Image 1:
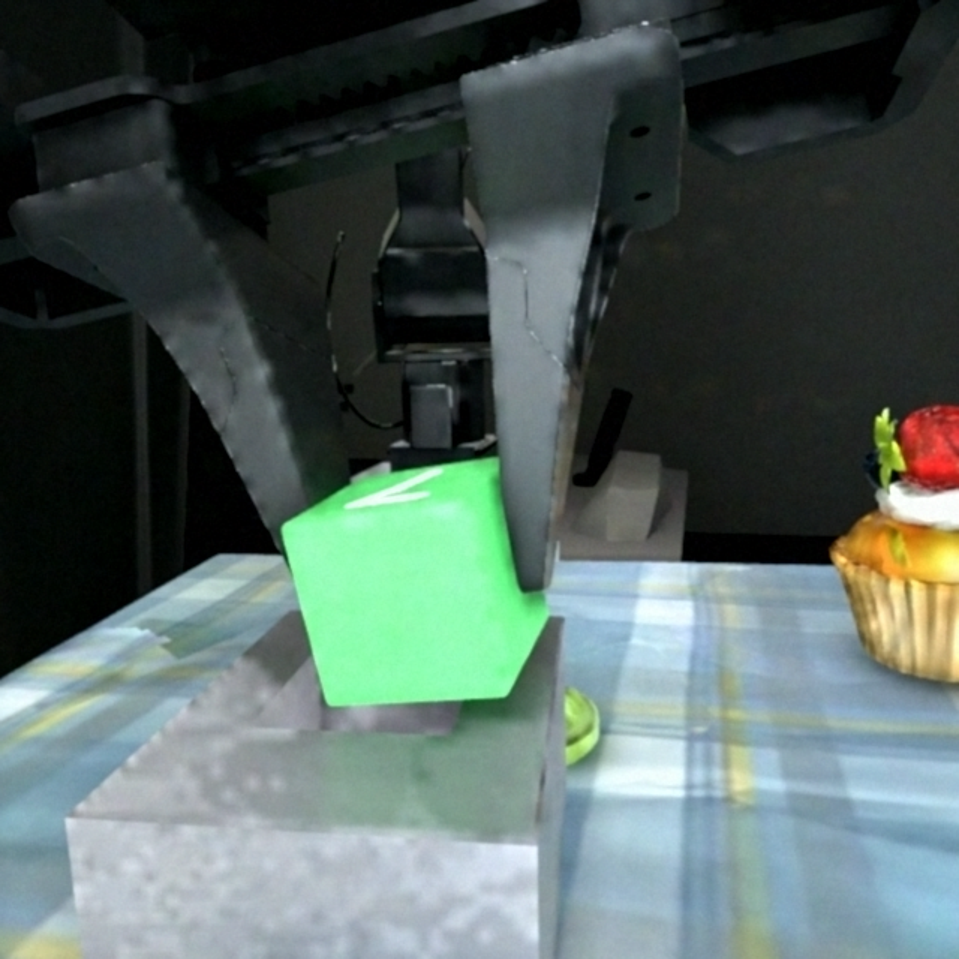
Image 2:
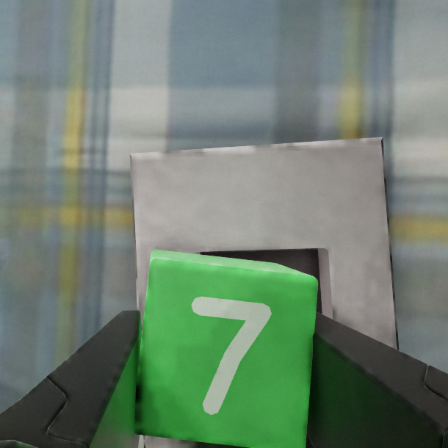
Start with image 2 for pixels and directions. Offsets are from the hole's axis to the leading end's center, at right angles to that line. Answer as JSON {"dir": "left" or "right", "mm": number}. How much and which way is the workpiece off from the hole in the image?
{"dir": "left", "mm": 12.6}
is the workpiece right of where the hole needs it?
no
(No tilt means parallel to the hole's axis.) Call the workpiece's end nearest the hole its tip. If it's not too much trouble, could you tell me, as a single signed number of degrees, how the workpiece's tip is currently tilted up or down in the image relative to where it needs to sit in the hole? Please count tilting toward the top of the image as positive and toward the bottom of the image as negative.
-3°
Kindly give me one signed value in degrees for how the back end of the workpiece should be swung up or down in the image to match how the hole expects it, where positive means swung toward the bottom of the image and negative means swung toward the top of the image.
+3°
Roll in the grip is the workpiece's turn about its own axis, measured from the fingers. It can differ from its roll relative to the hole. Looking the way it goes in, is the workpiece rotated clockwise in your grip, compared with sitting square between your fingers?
Yes
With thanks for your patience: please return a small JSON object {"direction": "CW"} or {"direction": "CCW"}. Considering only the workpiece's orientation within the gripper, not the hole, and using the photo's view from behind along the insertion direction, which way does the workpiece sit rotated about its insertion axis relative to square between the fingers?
{"direction": "CW"}
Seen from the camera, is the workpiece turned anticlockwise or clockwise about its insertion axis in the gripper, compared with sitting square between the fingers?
Clockwise
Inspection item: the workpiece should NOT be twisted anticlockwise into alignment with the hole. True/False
False
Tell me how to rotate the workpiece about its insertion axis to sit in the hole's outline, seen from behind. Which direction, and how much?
Counterclockwise, 9 degrees
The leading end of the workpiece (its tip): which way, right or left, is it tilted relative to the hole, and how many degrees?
Left, 10°
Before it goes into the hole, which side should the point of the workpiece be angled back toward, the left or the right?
It should be angled back toward the right.
